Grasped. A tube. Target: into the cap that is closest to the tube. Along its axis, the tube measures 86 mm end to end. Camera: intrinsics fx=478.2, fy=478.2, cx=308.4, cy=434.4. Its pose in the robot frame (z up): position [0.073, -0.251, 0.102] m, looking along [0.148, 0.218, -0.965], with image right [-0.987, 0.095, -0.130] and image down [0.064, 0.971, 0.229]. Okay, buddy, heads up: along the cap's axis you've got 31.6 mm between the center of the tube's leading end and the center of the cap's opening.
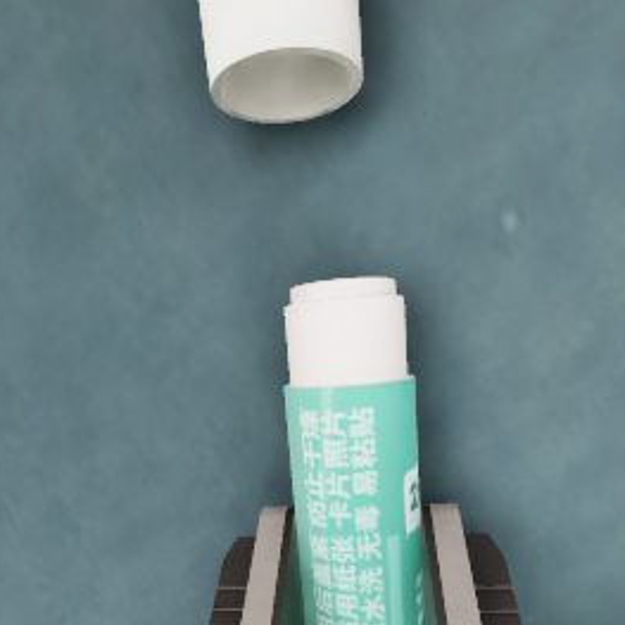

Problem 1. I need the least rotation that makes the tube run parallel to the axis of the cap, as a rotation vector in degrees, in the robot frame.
[-2, 0, 1]
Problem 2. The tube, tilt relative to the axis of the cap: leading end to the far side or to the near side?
Far side
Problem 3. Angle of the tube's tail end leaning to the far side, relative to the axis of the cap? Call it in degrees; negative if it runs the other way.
-2
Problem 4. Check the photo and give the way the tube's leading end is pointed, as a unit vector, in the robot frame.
[-0.01, -1.00, -0.04]
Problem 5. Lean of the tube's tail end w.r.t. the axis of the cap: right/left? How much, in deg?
1° left
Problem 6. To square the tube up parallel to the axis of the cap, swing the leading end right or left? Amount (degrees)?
1° left
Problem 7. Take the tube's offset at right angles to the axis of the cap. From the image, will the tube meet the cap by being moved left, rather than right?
Yes
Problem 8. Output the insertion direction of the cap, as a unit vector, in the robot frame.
[0.00, -1.00, 0.00]
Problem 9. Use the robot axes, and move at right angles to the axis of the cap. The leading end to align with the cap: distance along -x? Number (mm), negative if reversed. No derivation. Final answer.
-6.6
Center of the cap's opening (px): [287, 91]
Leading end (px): [342, 285]
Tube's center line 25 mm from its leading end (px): [351, 423]
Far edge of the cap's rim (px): [291, 119]
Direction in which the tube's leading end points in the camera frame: [-0.08, -0.98, -0.18]
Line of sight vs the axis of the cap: 67°
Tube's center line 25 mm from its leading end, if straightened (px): [352, 422]
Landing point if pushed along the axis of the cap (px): [326, 85]
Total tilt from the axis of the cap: 2°
